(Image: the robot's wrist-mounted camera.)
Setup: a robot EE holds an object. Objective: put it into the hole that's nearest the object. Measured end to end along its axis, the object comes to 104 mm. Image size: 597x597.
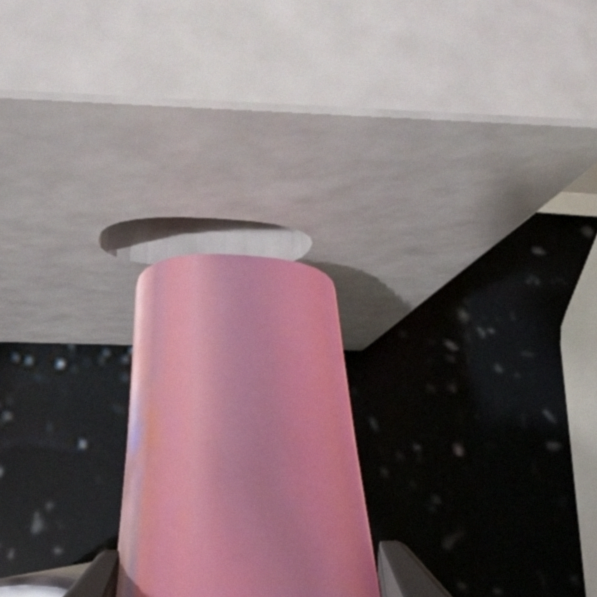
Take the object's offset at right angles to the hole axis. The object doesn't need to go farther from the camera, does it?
Yes, it does.

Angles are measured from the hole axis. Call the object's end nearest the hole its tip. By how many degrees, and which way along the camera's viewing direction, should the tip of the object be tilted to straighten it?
17.4° toward the camera

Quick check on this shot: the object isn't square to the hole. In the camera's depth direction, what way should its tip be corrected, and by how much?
Toward the camera, 17.4°

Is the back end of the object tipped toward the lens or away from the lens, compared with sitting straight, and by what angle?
Toward the lens, 17.4°

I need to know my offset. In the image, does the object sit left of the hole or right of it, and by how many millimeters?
Right of it, 5 mm

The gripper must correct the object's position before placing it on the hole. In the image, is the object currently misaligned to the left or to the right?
To the right

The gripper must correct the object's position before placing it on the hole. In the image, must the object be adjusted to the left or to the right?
To the left
